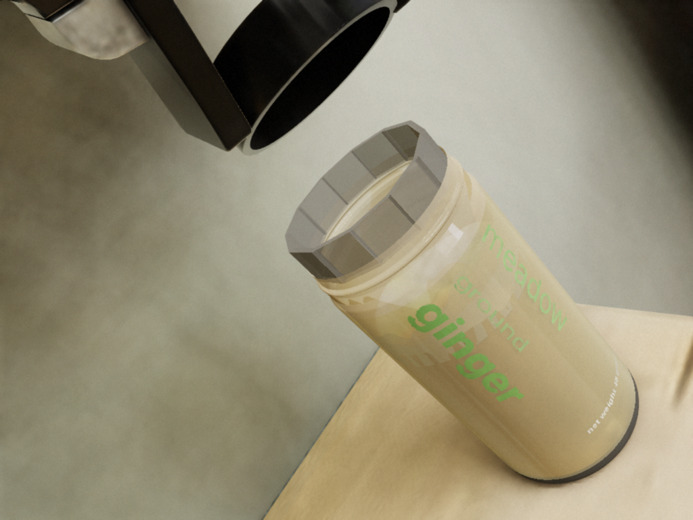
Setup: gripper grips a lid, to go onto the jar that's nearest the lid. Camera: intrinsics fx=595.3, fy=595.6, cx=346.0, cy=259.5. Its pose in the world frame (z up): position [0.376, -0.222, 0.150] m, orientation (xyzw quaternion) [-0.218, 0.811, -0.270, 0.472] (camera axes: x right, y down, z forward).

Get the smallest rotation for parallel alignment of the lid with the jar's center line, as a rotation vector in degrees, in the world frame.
[-7, -20, 0]
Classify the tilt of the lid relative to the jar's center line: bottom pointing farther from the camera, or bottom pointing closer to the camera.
closer
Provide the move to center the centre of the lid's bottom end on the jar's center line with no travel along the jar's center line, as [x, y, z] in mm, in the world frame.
[-2.9, 12.7, 0.0]
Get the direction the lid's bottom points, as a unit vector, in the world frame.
[-0.35, 0.12, -0.93]
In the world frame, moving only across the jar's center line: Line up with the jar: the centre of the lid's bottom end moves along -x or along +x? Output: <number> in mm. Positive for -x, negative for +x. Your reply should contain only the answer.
3
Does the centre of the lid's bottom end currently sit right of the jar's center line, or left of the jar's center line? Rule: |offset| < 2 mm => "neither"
right
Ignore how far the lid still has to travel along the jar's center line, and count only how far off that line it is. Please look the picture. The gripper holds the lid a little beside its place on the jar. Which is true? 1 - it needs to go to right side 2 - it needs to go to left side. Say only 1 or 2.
2
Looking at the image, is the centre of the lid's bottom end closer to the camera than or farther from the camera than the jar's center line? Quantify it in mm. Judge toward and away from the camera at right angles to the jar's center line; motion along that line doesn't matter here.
8 mm farther
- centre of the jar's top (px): [350, 185]
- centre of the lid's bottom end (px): [320, 82]
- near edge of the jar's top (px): [371, 213]
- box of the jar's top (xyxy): [285, 121, 422, 253]
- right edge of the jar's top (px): [418, 122]
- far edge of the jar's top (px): [335, 163]
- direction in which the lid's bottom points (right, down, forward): [0.69, 0.72, 0.05]
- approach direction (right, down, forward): [0.65, 0.64, 0.41]
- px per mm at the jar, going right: 4.3
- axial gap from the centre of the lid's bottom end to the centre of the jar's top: 21 mm
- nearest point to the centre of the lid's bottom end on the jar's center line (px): [290, 119]
